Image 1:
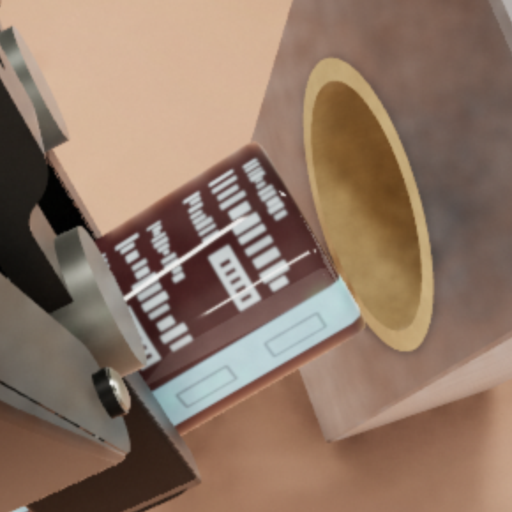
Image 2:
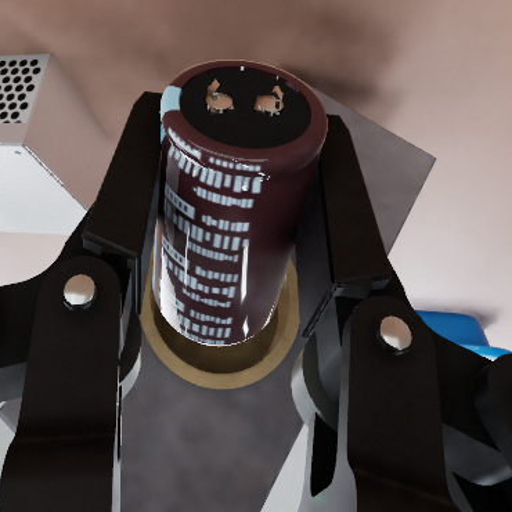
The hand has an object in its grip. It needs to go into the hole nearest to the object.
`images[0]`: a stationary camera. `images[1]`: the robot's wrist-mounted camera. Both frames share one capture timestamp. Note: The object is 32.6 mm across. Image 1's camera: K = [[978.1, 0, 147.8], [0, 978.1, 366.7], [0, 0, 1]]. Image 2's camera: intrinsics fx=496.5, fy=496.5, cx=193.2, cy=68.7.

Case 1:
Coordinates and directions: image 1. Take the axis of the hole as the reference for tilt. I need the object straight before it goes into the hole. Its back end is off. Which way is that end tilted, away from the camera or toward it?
Away from the camera.
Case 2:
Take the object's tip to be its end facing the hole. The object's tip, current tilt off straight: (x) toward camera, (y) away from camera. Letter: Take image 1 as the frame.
x
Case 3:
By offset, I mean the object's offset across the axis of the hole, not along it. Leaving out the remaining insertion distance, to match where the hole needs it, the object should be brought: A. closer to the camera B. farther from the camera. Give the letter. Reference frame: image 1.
B
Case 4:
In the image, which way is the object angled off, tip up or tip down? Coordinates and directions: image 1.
Tip up
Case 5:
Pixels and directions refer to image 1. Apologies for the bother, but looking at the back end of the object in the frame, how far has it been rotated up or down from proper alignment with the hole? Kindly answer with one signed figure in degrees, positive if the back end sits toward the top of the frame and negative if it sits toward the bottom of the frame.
-14°
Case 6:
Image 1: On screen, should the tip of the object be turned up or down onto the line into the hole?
down
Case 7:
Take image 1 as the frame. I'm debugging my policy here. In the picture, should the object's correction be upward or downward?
Upward
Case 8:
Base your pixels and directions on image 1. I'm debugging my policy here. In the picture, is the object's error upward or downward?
Downward
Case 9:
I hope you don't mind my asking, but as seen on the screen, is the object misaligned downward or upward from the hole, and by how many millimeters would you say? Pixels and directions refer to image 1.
Downward, 1.2 mm
